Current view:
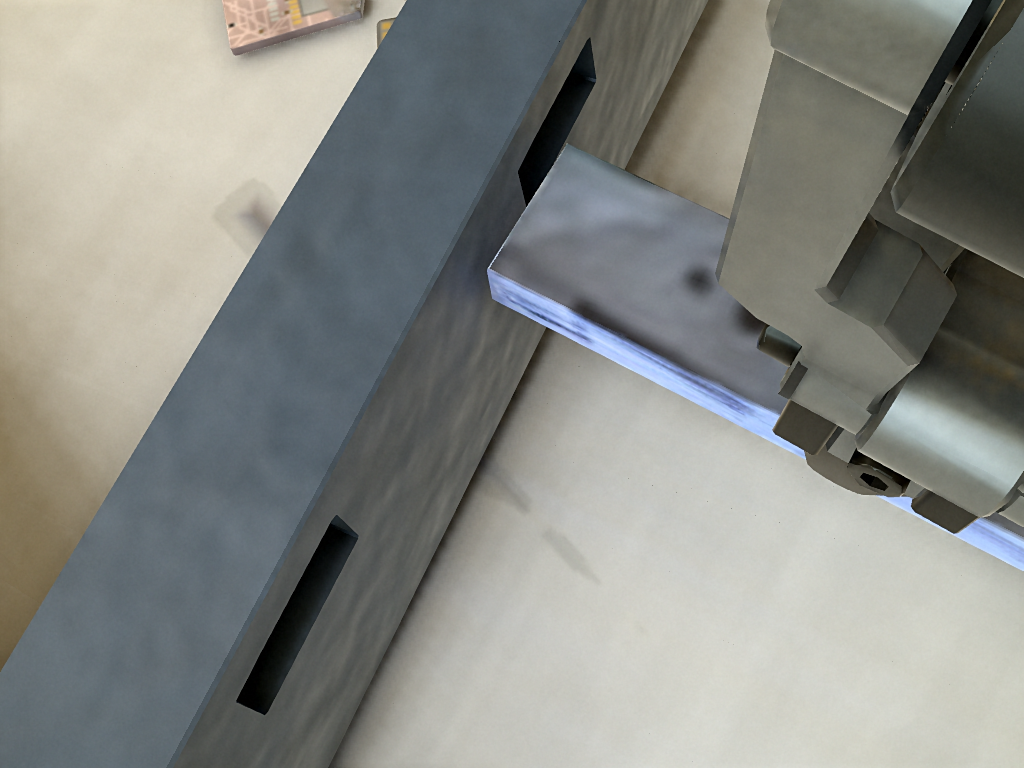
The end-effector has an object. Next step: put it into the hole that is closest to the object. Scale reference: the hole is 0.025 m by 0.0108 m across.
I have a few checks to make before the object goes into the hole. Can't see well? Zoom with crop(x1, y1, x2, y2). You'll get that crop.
crop(320, 0, 930, 610)
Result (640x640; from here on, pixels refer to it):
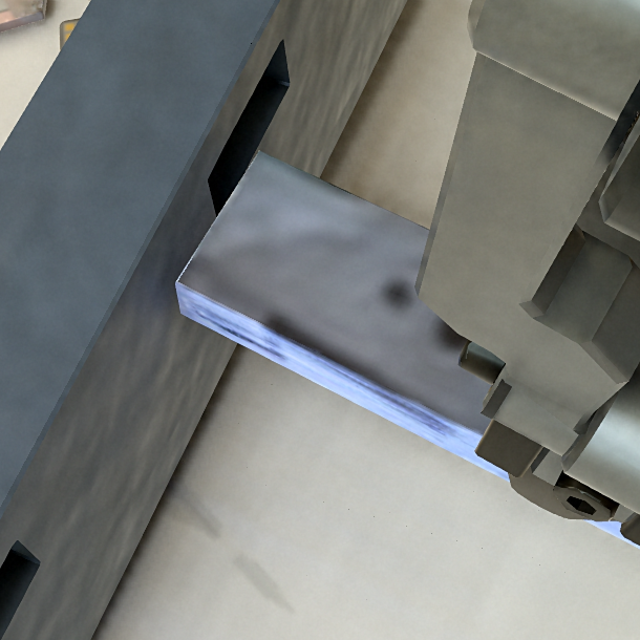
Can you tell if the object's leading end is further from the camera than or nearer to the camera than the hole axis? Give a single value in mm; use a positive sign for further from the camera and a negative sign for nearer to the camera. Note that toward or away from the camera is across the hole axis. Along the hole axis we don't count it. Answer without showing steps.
-6.9
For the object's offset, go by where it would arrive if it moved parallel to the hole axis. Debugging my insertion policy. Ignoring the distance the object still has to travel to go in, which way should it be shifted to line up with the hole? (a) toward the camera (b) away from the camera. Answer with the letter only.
b
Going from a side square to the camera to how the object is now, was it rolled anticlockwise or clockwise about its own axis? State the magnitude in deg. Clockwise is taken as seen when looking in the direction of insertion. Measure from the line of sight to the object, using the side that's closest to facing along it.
clockwise, 27°
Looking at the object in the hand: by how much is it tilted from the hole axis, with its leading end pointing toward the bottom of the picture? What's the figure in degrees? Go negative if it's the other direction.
-6
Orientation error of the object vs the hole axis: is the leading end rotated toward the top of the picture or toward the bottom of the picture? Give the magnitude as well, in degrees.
up, 6°
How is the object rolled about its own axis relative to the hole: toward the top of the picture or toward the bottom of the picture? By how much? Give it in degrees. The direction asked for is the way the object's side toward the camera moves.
up, 1°
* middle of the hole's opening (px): [250, 129]
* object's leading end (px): [218, 230]
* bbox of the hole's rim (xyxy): [207, 34, 290, 223]
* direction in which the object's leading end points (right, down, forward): [-0.86, -0.43, 0.28]
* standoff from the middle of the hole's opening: 2.2 mm
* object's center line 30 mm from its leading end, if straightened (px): [431, 299]
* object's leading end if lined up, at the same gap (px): [265, 133]
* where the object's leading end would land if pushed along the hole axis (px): [203, 225]
